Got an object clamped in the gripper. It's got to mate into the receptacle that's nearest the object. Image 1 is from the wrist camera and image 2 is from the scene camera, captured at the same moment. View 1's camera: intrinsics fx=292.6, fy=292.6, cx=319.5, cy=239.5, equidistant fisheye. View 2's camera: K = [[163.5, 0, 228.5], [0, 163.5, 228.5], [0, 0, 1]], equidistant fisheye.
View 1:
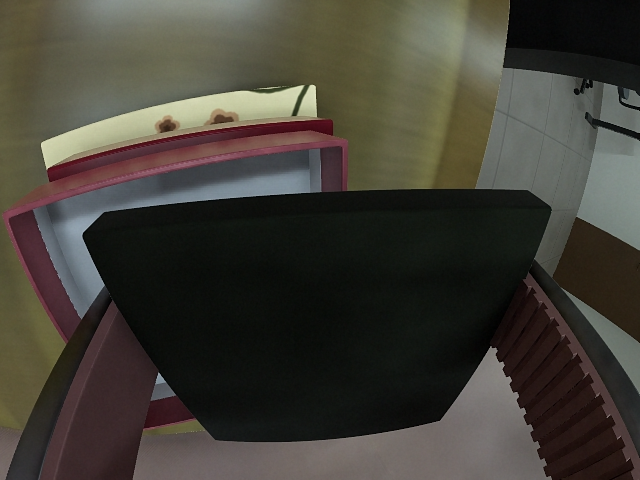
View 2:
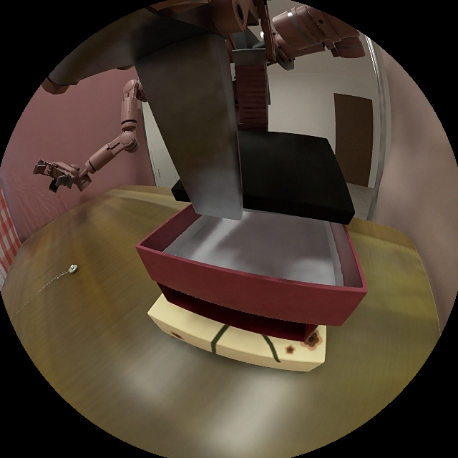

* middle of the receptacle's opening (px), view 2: (257, 211)
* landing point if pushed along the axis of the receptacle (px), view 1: (297, 306)

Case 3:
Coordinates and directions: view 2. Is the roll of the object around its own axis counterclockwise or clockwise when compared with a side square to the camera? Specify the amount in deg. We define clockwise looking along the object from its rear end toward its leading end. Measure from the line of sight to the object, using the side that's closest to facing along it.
clockwise, 7 deg
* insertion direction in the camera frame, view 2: [0.09, 0.85, 0.51]

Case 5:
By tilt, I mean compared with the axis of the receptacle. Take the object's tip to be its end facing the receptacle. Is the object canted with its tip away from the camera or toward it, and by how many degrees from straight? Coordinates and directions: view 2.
Tip away from the camera, 21°

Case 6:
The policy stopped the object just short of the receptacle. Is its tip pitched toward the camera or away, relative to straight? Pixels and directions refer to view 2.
Its tip is pitched away from the camera.
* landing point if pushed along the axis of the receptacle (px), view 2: (268, 194)
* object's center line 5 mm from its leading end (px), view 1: (329, 371)
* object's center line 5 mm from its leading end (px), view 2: (268, 156)
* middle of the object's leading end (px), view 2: (268, 164)
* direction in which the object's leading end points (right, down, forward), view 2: [0.15, 0.61, 0.78]
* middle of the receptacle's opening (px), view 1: (206, 328)
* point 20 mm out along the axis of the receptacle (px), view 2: (256, 170)

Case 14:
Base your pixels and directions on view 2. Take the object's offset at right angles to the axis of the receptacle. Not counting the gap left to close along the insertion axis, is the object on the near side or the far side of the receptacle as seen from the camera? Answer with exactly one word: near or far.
far

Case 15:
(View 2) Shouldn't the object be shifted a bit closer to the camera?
Yes
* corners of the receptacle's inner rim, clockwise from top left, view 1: (6, 217), (343, 144), (338, 372), (139, 429)
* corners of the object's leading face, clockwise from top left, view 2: (224, 139), (325, 147), (348, 226), (175, 201)

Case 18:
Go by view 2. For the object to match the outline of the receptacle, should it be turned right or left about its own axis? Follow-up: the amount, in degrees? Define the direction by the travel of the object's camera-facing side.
left, 1 deg
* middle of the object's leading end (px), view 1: (327, 354)
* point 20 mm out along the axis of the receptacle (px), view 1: (220, 388)
